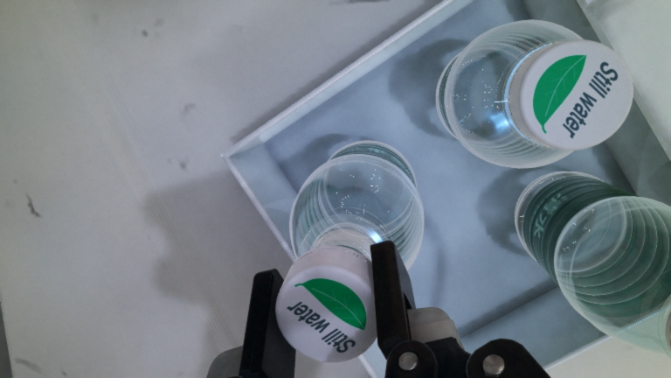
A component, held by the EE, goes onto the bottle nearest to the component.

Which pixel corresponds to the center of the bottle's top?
(340, 277)

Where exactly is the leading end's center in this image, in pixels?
(334, 292)

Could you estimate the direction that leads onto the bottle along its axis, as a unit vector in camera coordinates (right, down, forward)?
[0.11, -0.18, 0.98]

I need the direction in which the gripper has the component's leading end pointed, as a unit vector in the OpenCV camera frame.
[0.14, -0.26, 0.96]

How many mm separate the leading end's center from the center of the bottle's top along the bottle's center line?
4.4 mm

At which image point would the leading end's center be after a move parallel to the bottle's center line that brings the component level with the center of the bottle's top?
(336, 287)

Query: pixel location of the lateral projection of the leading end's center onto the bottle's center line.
(339, 282)

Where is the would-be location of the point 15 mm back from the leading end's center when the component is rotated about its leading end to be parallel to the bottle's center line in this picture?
(328, 312)

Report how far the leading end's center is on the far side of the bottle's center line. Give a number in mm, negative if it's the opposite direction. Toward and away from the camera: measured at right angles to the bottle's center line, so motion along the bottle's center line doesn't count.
3.9

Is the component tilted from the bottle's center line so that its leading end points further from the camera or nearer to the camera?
Nearer

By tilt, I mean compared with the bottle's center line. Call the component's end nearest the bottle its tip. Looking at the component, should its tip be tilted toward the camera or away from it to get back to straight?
away
